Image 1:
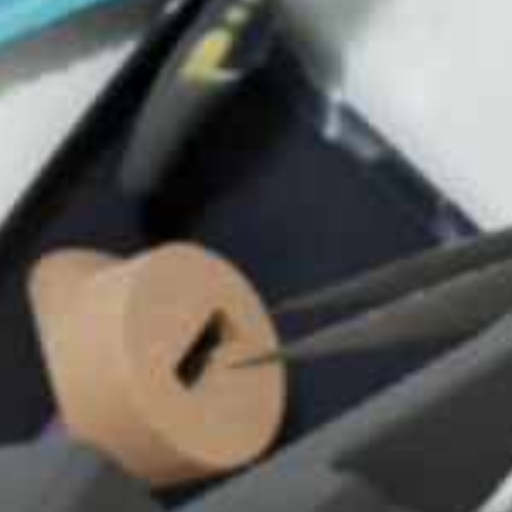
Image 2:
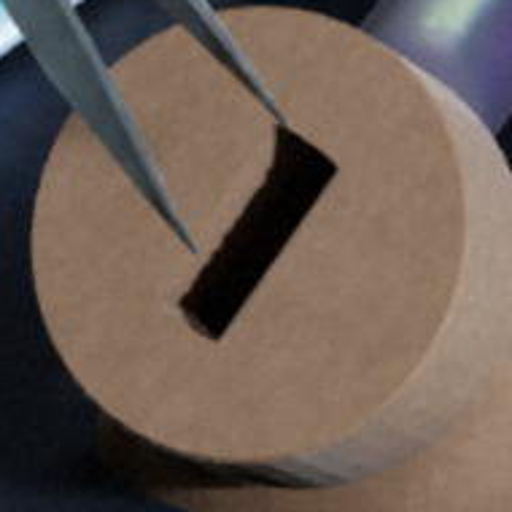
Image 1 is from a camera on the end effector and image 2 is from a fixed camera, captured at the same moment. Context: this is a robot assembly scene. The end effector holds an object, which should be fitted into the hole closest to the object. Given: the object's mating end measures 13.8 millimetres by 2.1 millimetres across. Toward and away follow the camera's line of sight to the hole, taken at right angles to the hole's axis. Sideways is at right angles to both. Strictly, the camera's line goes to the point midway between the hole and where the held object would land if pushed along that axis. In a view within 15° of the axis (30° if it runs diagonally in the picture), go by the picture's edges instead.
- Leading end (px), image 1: [245, 340]
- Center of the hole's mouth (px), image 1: [208, 353]
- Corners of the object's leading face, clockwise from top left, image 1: [263, 311], [266, 314], [227, 370], [224, 367]
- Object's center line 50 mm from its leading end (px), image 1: [494, 277]
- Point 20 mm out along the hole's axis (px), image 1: [296, 322]
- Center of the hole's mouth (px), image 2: [245, 232]
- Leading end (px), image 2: [240, 187]
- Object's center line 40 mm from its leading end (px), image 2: [130, 41]
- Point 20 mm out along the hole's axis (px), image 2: [172, 194]
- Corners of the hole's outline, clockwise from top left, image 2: [276, 119], [341, 165], [214, 345], [151, 298]
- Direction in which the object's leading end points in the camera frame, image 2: [0.25, 0.30, 0.92]
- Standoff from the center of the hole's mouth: 12.0 mm
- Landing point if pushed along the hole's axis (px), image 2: [283, 210]
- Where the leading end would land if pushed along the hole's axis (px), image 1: [194, 358]
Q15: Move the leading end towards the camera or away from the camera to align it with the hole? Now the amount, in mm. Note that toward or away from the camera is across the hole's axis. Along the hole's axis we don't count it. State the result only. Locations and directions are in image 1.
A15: Away, 3.8 mm
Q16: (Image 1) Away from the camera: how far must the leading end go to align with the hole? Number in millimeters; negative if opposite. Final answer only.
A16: 3.8
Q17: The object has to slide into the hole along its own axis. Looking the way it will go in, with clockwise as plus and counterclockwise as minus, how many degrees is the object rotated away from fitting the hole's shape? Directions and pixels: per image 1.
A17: -3°
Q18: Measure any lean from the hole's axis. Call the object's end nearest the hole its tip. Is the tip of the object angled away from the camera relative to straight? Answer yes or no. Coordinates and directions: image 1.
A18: yes
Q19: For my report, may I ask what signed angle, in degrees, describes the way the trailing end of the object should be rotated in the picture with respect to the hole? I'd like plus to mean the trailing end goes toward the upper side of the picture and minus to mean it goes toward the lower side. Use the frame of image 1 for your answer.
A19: +4°
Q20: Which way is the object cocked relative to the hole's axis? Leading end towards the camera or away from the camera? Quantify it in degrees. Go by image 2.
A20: Away, 1°
